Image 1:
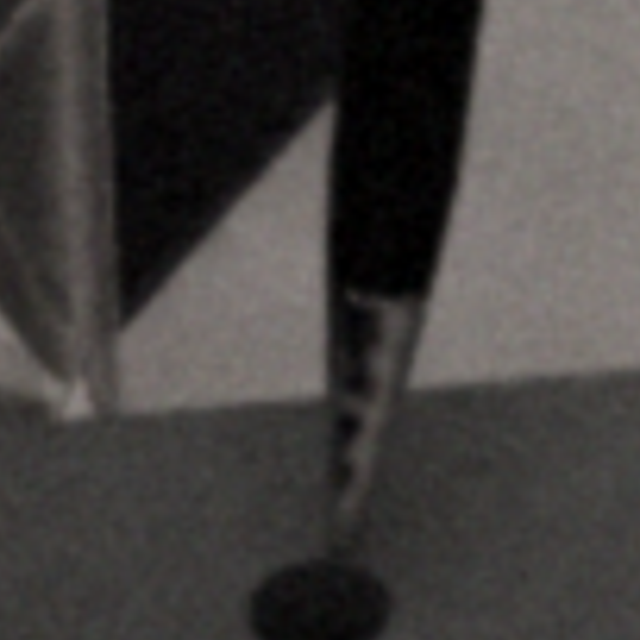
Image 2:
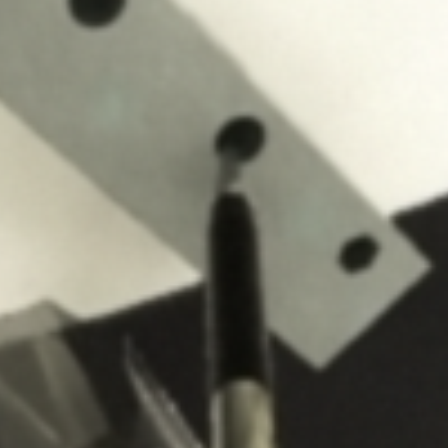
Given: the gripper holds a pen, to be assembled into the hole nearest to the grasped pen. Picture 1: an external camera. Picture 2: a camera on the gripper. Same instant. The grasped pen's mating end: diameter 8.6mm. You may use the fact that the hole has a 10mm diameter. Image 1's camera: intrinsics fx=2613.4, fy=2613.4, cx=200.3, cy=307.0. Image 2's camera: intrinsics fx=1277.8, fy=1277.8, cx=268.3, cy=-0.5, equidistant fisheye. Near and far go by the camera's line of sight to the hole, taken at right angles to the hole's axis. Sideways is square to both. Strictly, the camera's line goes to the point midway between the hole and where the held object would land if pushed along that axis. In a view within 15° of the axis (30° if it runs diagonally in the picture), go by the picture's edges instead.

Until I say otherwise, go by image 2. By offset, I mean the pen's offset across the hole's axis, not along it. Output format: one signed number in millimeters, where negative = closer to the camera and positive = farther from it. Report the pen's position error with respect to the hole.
-1.7
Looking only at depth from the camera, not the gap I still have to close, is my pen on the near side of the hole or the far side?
It's on the near side.
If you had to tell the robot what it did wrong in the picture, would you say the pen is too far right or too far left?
I'd say it's too far left.
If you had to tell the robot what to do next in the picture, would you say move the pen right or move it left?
I'd say move it right.
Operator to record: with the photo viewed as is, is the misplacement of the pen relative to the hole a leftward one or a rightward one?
Leftward
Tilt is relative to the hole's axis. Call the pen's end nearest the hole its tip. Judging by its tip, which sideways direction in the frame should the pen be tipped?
Left
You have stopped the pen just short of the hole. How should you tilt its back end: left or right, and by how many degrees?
Right, 17°
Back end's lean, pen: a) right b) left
b
